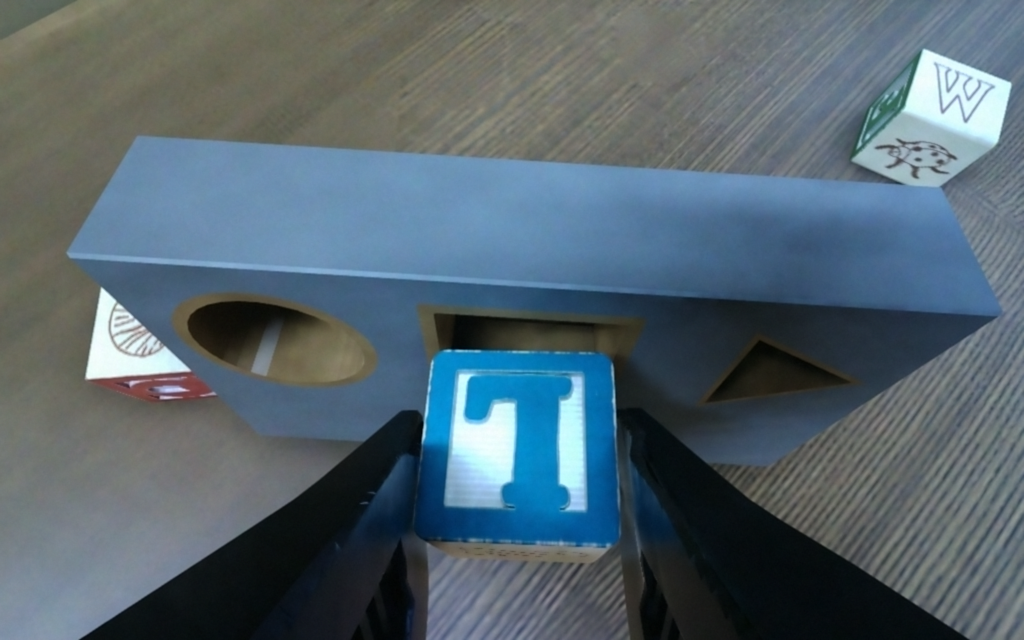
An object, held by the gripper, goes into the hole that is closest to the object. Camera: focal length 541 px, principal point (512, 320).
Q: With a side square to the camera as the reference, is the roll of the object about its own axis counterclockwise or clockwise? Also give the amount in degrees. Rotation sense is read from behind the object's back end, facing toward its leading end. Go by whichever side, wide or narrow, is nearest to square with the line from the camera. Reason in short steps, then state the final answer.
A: Across its leading end, its midline runs from (447, 380) to (602, 384)
Square to the camera, that would run from (447, 379) to (601, 385)
So it's rolled about 2° counterclockwise
Answer: 2 degrees counterclockwise
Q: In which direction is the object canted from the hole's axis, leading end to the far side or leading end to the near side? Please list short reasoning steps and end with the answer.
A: If it were straight, the object would be seen about 65° from end-on
It's seen about 69° from end-on
Its back end leans 69 - 65 = 4° to the far side, so its leading end points to the near side
Answer: near side
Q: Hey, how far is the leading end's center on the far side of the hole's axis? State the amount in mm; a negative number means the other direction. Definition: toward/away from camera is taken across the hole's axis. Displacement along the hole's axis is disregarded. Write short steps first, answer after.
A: Leading end at (524, 382), hole at (525, 362)
Gap along the axis ≈ 2.2 mm
Pushed straight in, it lands at (524, 372)
Its miss has a component of 9.7 px to the far side
Scale that way ≈ 2.33 px/mm
Offset = 9.7 / 2.33 = 4.2 mm
Answer: 4.2
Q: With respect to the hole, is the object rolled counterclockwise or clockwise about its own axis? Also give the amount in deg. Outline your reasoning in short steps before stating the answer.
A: Across its leading end, its midline runs from (447, 380) to (602, 384)
Matched to the hole, that would run from (446, 378) to (601, 386)
So it's rolled about 5° counterclockwise
Answer: 5 degrees counterclockwise
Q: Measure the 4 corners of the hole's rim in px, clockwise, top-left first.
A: (433, 312), (628, 325), (595, 400), (446, 391)
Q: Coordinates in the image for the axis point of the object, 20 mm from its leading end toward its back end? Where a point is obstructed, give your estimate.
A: (520, 489)
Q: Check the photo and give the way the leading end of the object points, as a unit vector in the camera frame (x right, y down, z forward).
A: [0.04, -0.88, 0.47]
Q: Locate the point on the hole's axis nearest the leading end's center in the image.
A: (524, 373)
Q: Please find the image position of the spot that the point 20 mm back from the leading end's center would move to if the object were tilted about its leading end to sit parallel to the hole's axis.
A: (519, 487)
